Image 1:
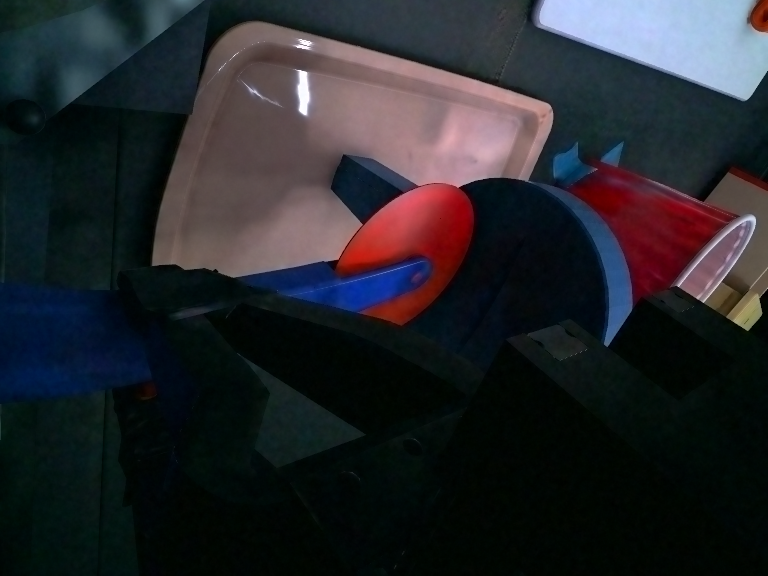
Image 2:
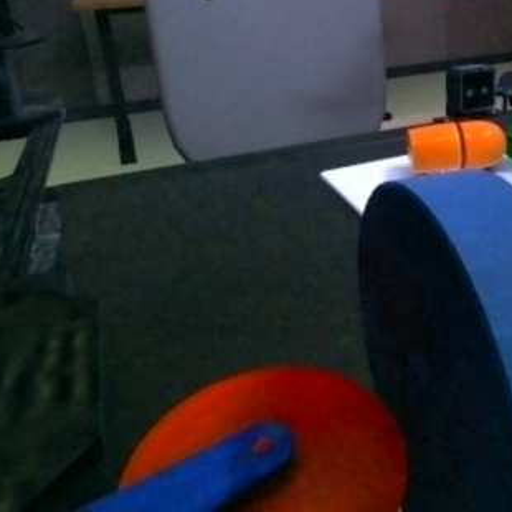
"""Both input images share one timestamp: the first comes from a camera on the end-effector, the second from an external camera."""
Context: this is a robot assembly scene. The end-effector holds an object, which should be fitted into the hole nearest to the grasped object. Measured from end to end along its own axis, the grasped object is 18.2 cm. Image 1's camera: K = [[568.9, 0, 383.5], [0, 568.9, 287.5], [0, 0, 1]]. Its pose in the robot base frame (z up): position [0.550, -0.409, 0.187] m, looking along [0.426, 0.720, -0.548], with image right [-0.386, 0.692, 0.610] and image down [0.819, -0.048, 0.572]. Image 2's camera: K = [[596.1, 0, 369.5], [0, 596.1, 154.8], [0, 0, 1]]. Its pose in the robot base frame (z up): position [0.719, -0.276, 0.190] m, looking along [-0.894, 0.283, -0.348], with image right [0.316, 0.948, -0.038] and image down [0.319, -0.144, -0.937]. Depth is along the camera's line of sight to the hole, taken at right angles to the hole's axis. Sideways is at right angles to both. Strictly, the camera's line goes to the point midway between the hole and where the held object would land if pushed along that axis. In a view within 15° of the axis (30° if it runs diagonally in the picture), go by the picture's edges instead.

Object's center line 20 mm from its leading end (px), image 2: (309, 448)
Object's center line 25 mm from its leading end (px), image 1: (415, 263)
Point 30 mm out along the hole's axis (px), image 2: (276, 423)
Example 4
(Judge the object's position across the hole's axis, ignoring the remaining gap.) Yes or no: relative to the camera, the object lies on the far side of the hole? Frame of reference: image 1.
Yes
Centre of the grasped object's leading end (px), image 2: (390, 414)
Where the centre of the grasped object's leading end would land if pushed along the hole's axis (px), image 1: (469, 255)
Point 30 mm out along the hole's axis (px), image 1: (434, 306)
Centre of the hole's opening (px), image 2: (418, 384)
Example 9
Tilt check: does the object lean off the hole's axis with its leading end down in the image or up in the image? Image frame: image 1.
Up
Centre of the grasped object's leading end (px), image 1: (464, 255)
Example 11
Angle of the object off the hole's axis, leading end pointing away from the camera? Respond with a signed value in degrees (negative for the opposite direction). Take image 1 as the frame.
-5
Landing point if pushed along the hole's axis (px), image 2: (403, 411)
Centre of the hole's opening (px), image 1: (487, 300)
